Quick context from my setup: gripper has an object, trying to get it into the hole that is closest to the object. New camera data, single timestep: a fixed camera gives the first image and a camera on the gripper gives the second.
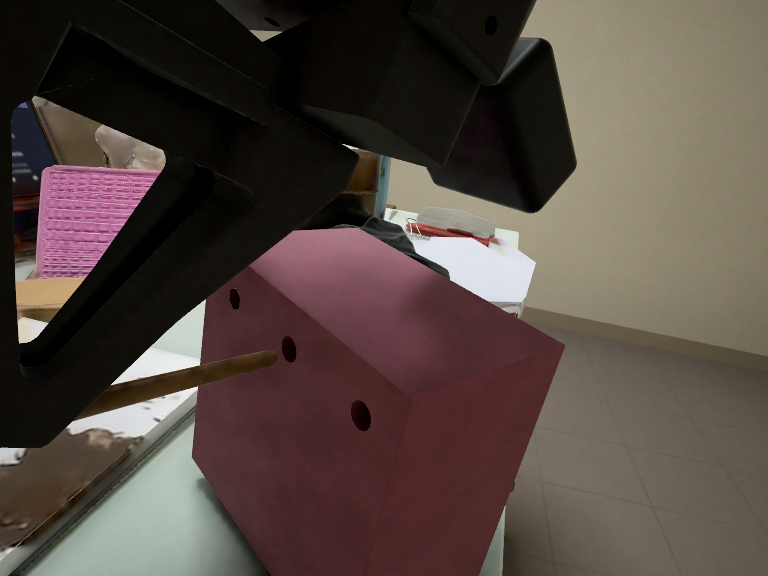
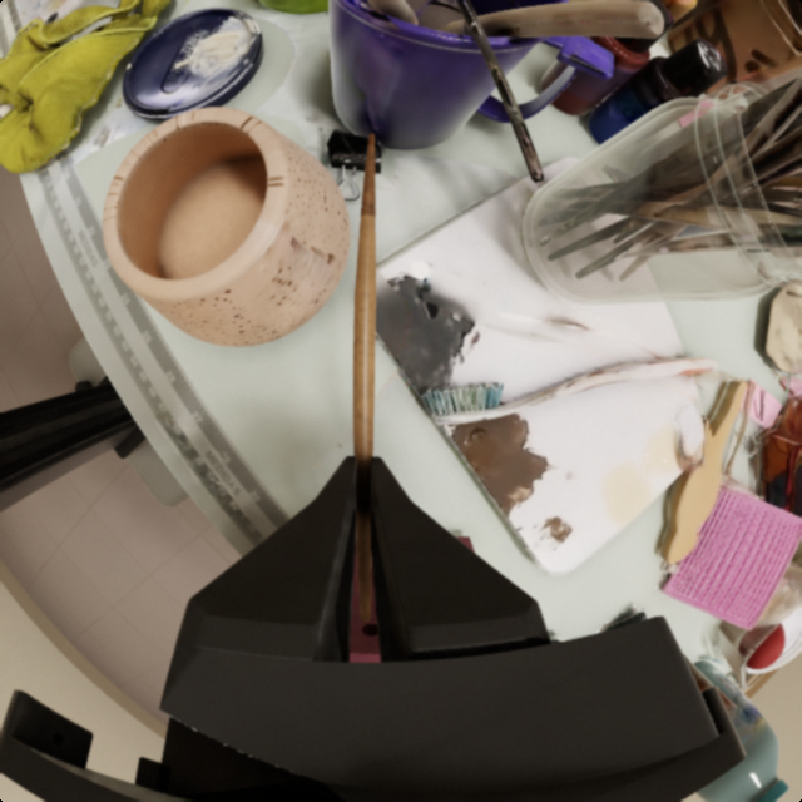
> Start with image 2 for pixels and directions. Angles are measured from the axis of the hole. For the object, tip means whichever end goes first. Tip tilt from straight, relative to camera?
2° toward the camera.
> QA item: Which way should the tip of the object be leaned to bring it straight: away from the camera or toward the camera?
The tip should be leaned 2° away from the camera.
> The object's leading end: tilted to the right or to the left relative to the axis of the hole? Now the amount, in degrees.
left, 1°
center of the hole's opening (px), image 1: (288, 349)
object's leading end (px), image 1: (275, 356)
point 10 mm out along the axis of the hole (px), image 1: (253, 356)
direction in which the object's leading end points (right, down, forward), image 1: [0.75, -0.14, 0.64]
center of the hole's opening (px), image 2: (371, 629)
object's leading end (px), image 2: (365, 619)
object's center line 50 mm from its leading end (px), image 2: (363, 495)
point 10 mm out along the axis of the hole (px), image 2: (370, 610)
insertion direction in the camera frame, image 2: [-0.02, 0.98, 0.17]
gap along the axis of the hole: 5.1 mm
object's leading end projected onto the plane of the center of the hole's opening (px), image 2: (366, 629)
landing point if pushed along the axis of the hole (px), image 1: (292, 352)
